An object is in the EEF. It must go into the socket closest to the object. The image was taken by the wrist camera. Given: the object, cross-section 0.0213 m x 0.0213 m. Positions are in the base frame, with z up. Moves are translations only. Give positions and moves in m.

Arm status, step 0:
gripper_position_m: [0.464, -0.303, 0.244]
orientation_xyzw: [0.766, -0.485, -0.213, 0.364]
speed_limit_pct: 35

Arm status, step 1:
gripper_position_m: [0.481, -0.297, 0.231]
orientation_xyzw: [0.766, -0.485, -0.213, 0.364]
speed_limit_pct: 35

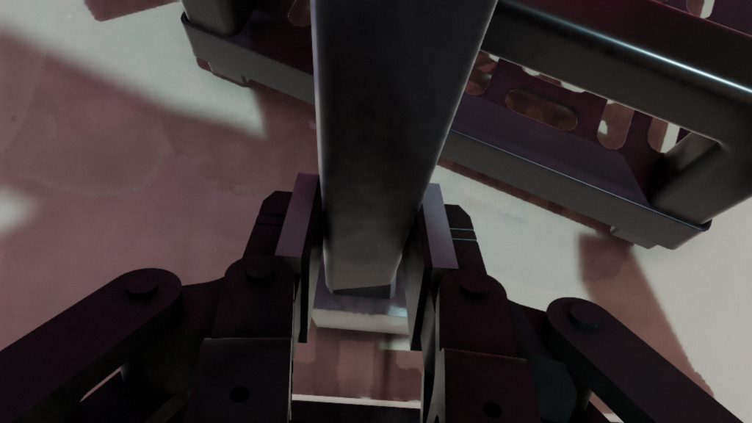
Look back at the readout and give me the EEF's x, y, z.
[0.481, -0.297, 0.231]

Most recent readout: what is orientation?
[0.766, -0.485, -0.213, 0.364]

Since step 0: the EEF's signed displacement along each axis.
[0.017, 0.006, -0.013]
